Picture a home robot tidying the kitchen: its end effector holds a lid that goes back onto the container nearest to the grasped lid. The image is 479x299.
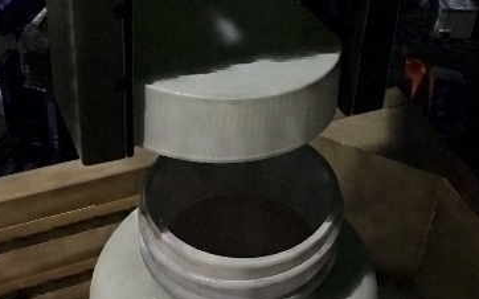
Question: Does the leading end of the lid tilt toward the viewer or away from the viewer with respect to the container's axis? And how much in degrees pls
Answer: 7 deg toward
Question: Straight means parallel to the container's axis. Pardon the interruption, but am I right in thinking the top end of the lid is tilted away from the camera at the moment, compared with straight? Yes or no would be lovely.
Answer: Yes
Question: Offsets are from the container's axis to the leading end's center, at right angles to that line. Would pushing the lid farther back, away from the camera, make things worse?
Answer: Yes
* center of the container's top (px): (242, 186)
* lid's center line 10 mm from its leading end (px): (221, 40)
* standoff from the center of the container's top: 1.76 cm
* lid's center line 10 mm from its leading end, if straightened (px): (220, 44)
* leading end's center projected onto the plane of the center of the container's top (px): (216, 168)
